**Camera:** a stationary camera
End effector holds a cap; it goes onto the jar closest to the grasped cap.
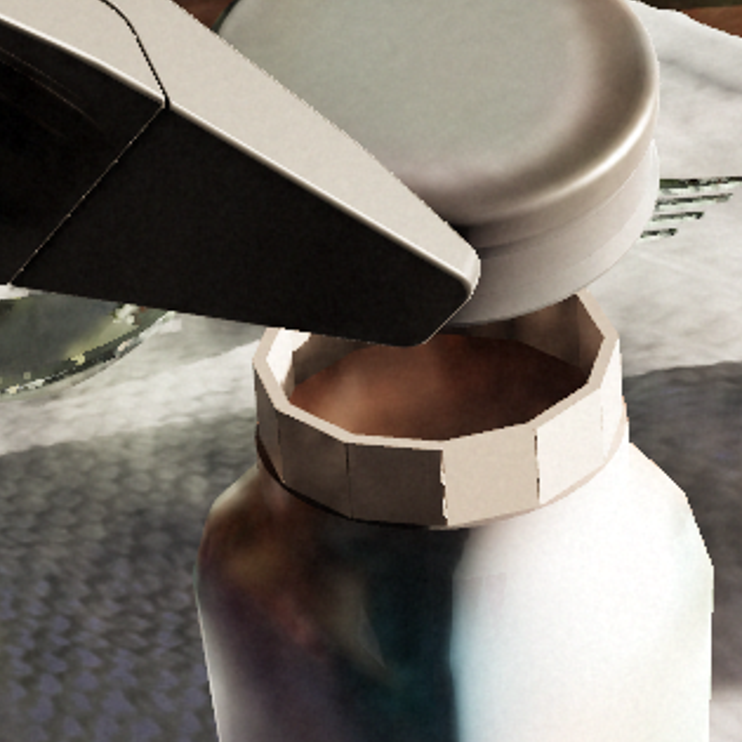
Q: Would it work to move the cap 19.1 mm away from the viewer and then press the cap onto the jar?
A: Not yet. Tilt the cap's top 3 deg to the left and 11 deg away from the viewer, pivoting on its leading end. Then make that move, and slide it straight on.
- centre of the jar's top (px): (435, 347)
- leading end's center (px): (428, 174)
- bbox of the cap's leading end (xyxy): [197, 30, 657, 331]
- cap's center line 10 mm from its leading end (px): (427, 90)
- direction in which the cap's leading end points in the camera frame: [0.02, 0.77, 0.64]
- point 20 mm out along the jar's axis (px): (423, 172)
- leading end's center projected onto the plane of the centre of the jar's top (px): (446, 455)
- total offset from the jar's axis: 19.1 mm
